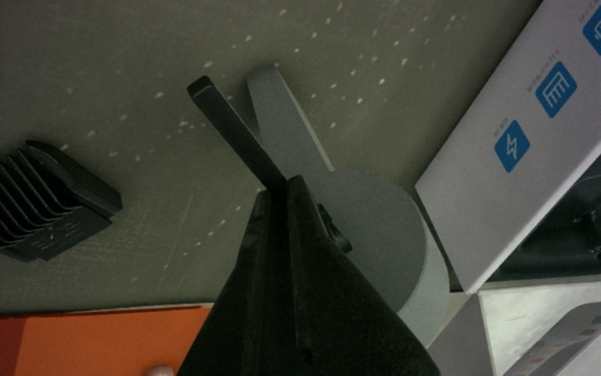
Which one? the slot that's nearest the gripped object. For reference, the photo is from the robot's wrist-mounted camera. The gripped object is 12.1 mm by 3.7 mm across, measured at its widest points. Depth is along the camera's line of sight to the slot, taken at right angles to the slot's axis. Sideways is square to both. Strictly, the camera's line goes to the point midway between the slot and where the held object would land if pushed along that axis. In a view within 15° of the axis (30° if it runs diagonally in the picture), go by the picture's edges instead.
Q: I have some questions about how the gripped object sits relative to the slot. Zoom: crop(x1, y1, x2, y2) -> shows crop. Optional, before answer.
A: crop(250, 170, 370, 290)
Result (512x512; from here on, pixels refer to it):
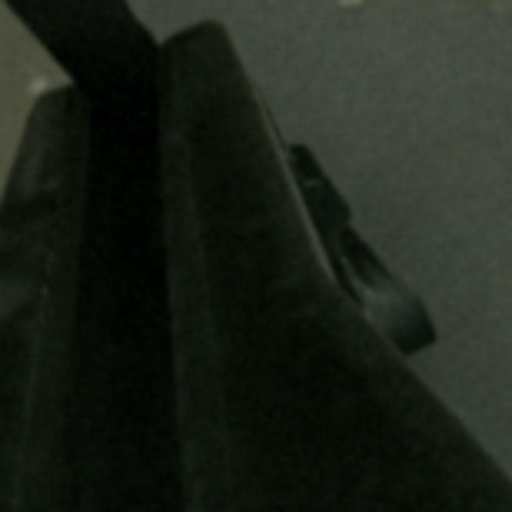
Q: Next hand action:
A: Roll the gripped object 10 deg clockwise, as seen from its tail end. Then guide it straight in.
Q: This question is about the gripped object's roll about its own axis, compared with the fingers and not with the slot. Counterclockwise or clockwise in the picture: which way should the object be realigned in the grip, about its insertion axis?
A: clockwise
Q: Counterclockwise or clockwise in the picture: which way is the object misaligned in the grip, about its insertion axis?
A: counterclockwise
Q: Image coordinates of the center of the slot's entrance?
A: (345, 355)
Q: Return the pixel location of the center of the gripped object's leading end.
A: (335, 335)
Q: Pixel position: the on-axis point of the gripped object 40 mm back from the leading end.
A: (108, 50)
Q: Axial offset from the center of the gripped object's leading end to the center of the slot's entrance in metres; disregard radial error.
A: 0.003 m
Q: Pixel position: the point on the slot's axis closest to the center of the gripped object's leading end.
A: (331, 338)
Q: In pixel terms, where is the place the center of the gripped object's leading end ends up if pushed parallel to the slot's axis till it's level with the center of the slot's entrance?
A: (348, 352)
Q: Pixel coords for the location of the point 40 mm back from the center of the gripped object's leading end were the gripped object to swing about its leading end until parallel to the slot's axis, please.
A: (109, 47)
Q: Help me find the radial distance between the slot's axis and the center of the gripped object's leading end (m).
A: 0.000 m
